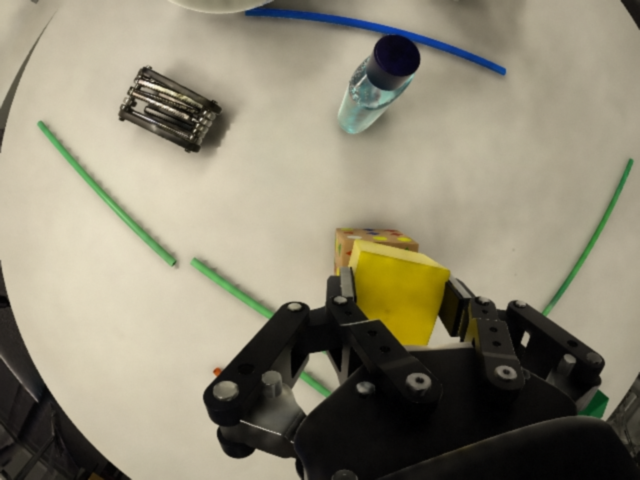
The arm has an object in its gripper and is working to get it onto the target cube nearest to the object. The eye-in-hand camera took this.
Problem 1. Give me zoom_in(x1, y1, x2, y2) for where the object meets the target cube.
zoom_in(320, 190, 480, 350)
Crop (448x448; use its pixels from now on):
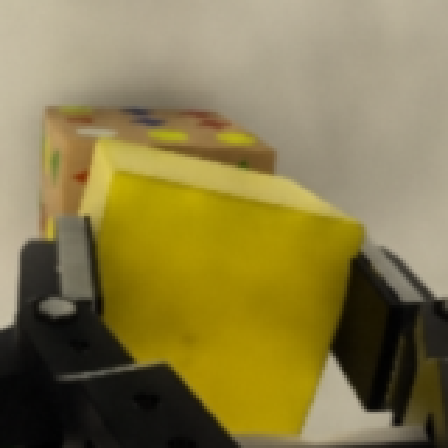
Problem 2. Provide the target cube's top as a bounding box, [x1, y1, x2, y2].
[47, 138, 279, 350]
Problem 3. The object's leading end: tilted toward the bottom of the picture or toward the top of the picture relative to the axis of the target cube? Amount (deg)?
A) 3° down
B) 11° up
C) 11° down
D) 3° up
A
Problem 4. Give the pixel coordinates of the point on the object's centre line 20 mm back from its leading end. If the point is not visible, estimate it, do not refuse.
(186, 281)
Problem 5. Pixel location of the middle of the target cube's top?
(163, 251)
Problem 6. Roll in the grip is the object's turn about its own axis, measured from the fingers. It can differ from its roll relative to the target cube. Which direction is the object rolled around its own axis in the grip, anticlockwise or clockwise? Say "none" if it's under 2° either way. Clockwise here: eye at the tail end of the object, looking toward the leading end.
clockwise
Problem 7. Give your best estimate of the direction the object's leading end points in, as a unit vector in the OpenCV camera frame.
[0.05, -0.14, 0.99]
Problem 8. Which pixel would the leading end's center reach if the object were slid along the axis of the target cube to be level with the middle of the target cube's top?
(168, 250)
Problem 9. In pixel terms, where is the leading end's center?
(172, 256)
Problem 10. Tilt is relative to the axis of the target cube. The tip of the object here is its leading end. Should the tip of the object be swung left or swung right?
It should be swung left.
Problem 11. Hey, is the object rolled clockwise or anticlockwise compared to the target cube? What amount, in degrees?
9° clockwise
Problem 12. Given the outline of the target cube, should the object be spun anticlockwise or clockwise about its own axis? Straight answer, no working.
anticlockwise
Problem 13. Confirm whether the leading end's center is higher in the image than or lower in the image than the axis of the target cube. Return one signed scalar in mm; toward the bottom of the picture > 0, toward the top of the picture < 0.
-0.3
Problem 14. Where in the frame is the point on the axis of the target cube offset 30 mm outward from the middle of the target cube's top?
(191, 297)
